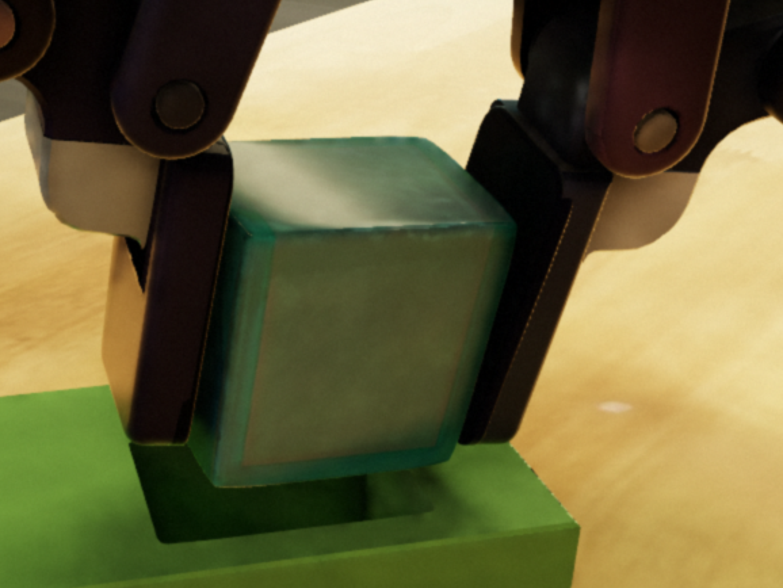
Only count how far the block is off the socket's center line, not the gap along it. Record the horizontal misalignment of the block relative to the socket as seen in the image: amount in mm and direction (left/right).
3 mm right
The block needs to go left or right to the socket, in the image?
Left
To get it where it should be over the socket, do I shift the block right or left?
left
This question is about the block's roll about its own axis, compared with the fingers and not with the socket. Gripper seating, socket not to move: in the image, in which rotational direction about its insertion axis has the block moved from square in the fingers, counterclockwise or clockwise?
Counterclockwise
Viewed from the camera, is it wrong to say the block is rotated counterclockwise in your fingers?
No
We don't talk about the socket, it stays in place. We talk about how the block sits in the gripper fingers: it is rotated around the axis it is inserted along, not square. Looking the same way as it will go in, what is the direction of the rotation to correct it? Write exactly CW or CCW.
CW
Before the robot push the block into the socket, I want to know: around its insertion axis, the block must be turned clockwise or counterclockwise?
Clockwise
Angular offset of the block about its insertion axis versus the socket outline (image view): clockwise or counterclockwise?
counterclockwise
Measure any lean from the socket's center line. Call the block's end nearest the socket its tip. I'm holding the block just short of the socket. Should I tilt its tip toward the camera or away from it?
Toward the camera.
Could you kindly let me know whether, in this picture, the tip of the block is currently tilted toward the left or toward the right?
The tip is tilted toward the left.
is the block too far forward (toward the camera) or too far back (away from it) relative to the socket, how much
too far back, 2 mm
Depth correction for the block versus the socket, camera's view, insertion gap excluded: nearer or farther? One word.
nearer
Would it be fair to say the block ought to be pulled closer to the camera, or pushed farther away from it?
pulled
